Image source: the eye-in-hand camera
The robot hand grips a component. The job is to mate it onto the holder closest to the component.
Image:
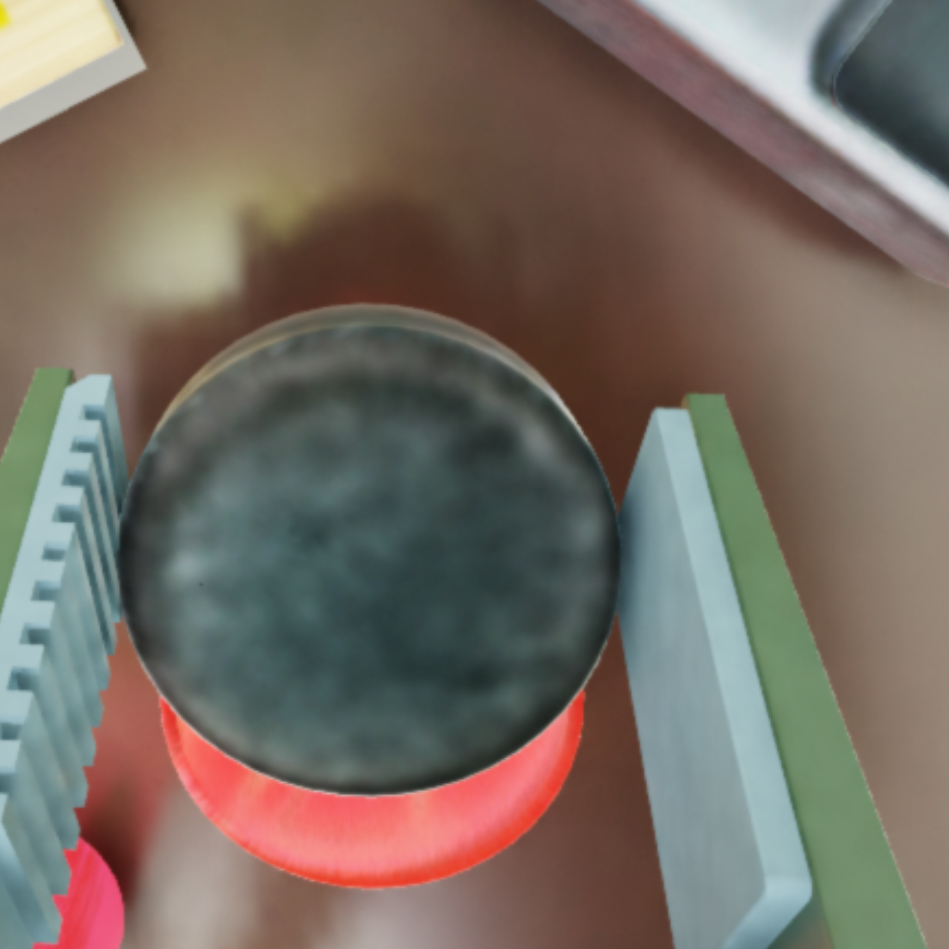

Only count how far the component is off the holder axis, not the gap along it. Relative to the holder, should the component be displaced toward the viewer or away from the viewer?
Away from the viewer
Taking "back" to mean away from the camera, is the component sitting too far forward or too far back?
too far forward
